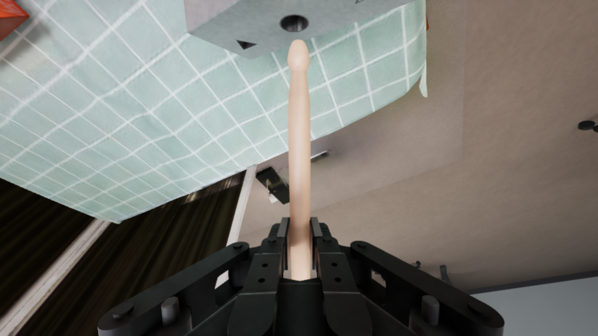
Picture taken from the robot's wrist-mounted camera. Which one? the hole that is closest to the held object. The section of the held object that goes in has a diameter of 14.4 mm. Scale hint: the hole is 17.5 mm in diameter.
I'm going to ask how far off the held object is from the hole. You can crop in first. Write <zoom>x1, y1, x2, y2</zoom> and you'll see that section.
<zoom>200, 0, 370, 170</zoom>
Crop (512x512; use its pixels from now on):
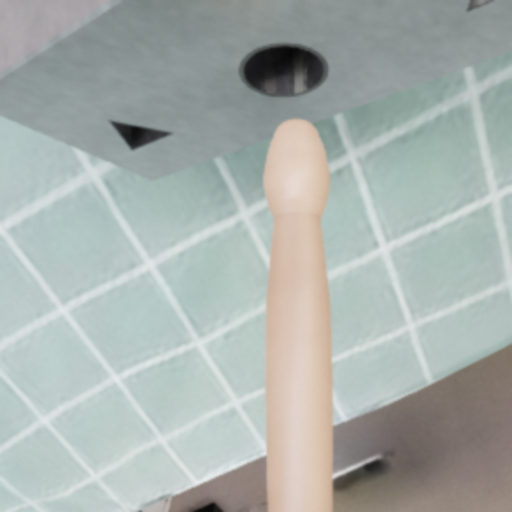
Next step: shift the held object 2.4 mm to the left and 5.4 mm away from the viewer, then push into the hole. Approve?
No. Swing the held object's tail end 3 deg toward the viewer, pivoting on its leading end. Then make that move, and push it straight in.
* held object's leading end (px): (296, 124)
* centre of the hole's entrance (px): (283, 72)
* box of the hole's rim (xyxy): [243, 46, 323, 94]
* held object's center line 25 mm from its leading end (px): (297, 250)
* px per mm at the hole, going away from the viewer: 2.8
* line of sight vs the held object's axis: 68 deg
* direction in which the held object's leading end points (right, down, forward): [-0.01, -0.98, -0.21]
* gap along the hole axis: 12.9 mm
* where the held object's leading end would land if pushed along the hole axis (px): (294, 56)
